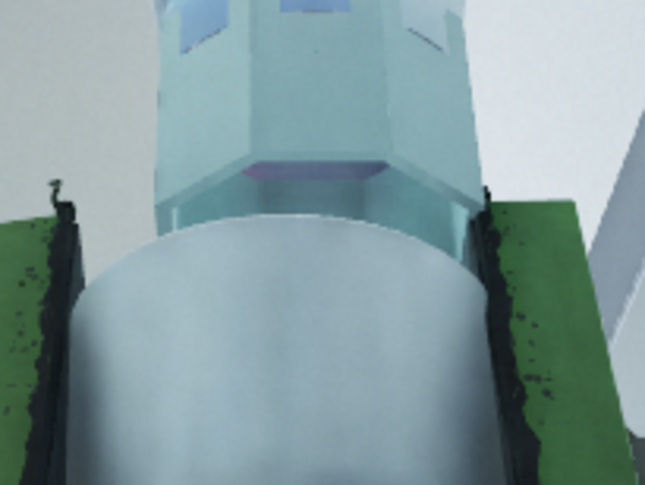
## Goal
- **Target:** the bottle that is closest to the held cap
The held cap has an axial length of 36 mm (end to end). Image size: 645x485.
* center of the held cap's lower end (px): (282, 320)
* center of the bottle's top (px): (318, 242)
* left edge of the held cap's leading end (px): (70, 324)
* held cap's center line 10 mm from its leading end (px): (286, 446)
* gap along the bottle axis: 6.8 mm
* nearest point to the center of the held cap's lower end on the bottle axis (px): (321, 320)
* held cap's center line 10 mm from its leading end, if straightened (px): (285, 445)
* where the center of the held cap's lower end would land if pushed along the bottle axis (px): (280, 242)
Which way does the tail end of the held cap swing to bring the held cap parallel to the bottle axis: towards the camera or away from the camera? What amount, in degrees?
towards, 0.3°
